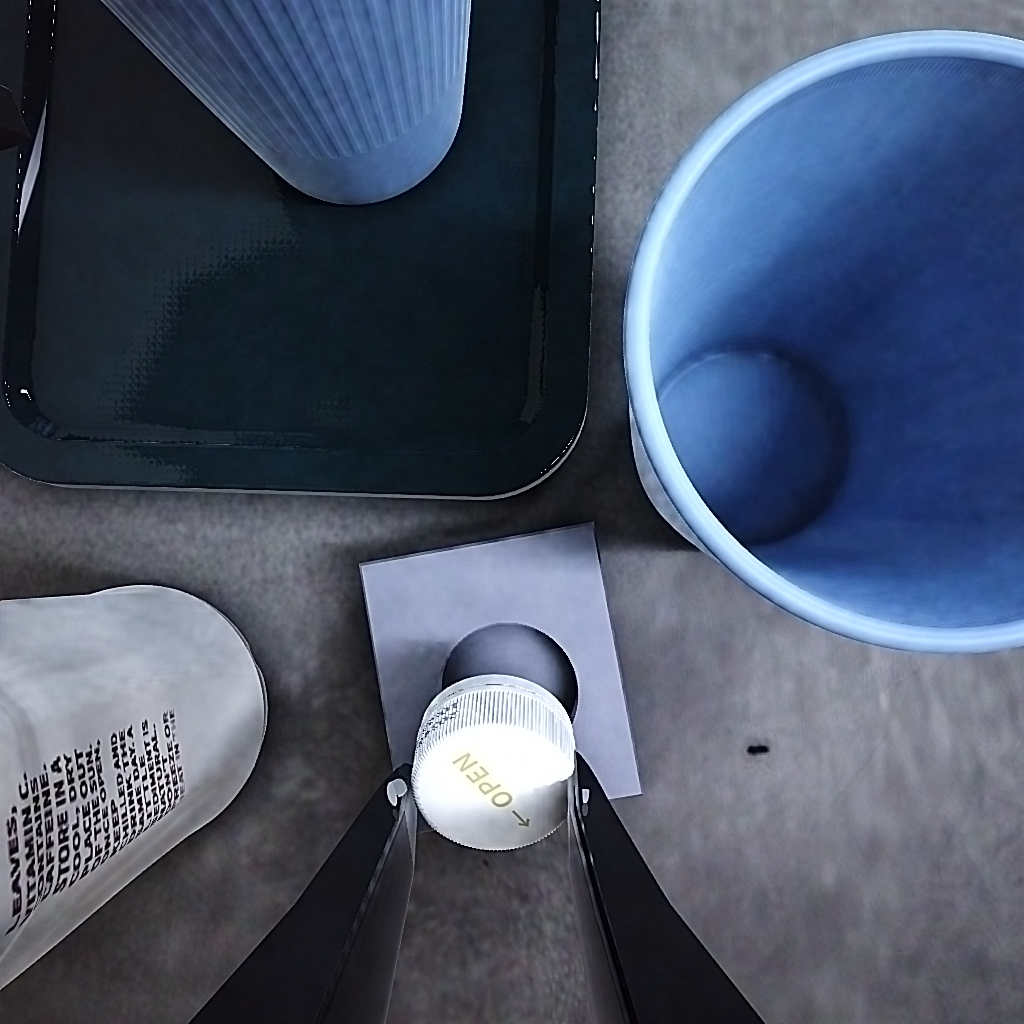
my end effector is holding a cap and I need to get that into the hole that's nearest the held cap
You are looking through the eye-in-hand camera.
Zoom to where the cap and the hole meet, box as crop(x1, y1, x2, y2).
crop(320, 530, 680, 890)
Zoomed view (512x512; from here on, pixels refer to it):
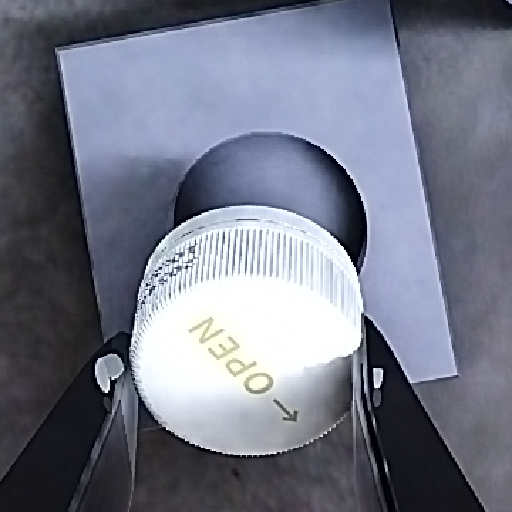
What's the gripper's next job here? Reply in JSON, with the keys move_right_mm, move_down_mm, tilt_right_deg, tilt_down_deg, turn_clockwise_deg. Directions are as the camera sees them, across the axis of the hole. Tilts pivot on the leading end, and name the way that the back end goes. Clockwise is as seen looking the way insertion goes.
{"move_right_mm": 1.3, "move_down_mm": -4.7, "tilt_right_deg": 0, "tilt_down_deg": -28, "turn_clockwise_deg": 0}
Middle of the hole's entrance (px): x=266, y=233
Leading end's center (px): x=251, y=293
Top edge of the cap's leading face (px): x=248, y=204
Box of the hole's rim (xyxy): [166, 132, 366, 334]
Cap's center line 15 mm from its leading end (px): x=246, y=373
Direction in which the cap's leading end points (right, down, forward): [0.03, -0.42, 0.91]
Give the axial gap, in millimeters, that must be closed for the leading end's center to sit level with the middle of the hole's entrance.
Hard to tell when looking along the axis: roughly 16 to 36 mm. A look from the side would help.
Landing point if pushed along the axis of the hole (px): x=258, y=263
